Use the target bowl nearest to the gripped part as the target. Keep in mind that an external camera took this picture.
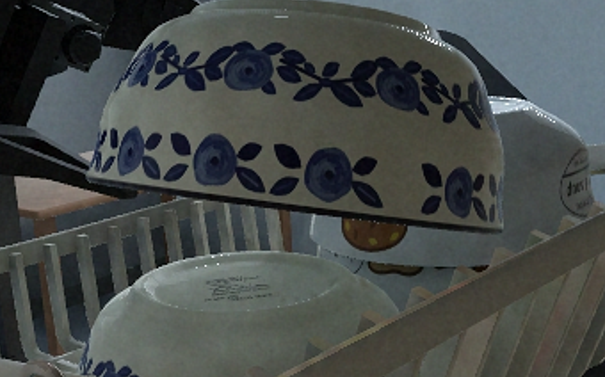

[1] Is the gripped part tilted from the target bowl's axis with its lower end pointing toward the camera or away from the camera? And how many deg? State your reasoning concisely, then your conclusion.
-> If it were straight, the gripped part would be seen about 78° from end-on
It's seen about 89° from end-on
Its tail end leans 89 - 78 = 11° away from the camera, so its lower end points toward the camera
Answer: 11 degrees toward
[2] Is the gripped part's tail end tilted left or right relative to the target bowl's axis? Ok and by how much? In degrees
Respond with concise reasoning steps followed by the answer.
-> Lower end at x=288, y=207
50 mm back along its center line: x=307, y=73
If it were straight, that would be at x=282, y=72
The difference has a component of 25.6 px right
At about 2.74 px/mm, that's 25.6 / 2.74 = 9.3 mm
Its tail end leans asin(9.3 / 50) = 11° that way, so its lower end points left
Answer: 11 degrees right
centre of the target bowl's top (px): x=240, y=278
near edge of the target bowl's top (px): x=239, y=314
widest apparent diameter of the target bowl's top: 223 px
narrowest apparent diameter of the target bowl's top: 63 px
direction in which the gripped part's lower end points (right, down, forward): [-0.12, 0.99, 0.10]
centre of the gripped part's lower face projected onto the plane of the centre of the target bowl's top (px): x=292, y=290
